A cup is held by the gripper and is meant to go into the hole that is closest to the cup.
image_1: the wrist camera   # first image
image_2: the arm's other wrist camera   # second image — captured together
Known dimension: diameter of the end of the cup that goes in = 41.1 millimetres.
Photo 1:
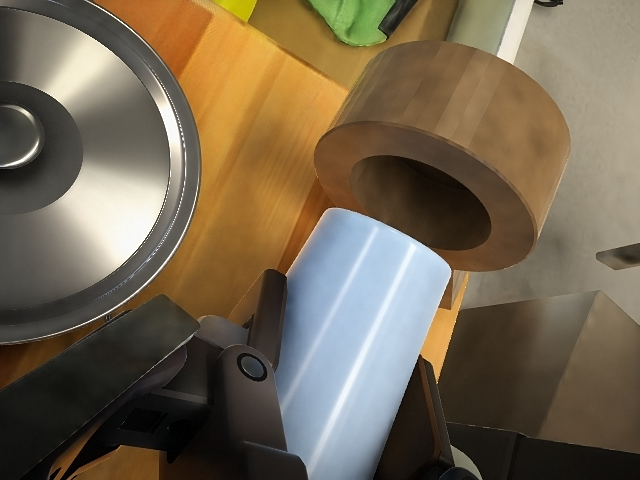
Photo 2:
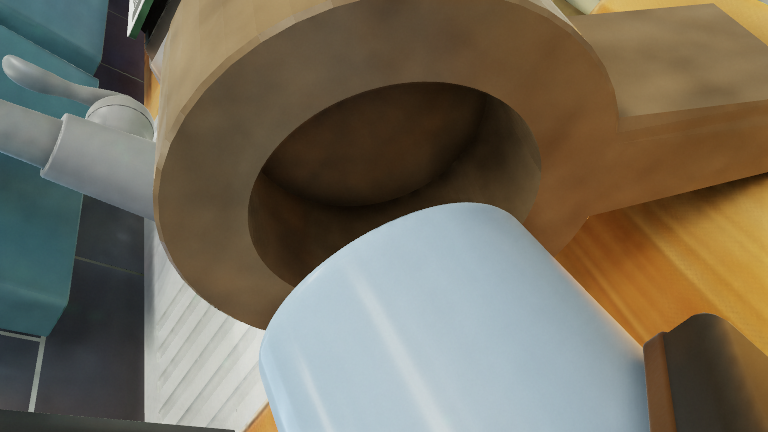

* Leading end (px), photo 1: (388, 239)
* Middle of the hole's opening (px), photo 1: (417, 206)
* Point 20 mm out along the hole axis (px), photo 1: (388, 263)
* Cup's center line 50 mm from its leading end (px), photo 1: (303, 407)
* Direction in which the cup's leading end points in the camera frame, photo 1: [0.46, -0.88, 0.12]
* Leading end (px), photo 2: (395, 304)
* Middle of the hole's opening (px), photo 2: (399, 210)
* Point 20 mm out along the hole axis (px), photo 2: (436, 321)
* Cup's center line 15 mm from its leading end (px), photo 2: (455, 403)
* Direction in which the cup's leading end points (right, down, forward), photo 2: [-0.46, -0.69, 0.56]
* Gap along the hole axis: 15.1 mm
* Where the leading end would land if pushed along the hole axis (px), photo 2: (371, 222)
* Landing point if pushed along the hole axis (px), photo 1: (410, 196)

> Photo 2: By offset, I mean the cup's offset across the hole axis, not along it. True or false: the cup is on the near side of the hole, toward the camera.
False

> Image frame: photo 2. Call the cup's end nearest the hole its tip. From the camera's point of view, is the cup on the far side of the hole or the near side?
The far side

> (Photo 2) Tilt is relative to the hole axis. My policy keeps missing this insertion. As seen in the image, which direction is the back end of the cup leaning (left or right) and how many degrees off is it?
Right, 14 degrees

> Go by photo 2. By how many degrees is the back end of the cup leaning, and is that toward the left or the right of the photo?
14°, toward the right.

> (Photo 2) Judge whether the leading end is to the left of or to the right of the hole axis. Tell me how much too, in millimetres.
Left, 4.4 mm

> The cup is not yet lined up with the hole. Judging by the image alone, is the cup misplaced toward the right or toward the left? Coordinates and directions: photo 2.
Toward the left

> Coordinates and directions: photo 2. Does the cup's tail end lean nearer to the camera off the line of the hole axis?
No

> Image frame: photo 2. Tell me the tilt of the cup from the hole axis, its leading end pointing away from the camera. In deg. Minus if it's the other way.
-8
